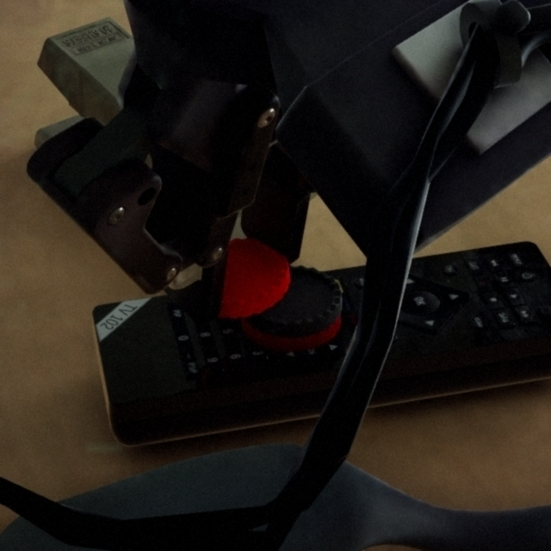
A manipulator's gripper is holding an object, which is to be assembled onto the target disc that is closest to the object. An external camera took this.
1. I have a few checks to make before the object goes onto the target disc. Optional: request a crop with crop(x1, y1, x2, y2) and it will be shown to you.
crop(40, 140, 380, 480)
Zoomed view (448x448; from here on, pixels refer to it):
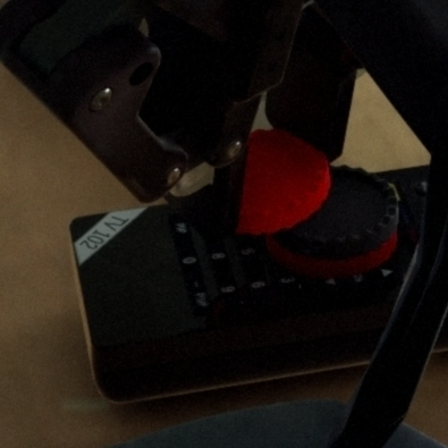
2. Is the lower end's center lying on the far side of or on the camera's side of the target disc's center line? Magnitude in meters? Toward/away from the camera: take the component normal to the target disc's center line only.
0.0052 m to the camera's side
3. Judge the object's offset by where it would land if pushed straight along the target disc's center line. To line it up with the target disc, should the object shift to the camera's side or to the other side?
the other side
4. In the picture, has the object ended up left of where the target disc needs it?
Yes
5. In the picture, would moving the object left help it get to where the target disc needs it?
No
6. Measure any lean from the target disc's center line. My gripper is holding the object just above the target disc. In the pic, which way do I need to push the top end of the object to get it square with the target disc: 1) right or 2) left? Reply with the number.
1
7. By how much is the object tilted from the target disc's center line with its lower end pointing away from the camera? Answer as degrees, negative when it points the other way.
5
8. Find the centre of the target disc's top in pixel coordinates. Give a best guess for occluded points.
[332, 201]
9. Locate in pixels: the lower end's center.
[264, 190]
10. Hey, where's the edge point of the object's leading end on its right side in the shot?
[330, 181]
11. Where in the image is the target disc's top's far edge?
[329, 163]
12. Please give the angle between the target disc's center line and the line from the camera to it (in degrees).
54
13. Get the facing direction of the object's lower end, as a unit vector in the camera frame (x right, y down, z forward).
[0.14, 0.75, 0.64]
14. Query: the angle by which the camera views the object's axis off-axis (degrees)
50
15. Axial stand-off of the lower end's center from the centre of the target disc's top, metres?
0.0079 m
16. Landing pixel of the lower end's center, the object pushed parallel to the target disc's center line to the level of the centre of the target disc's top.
[265, 216]
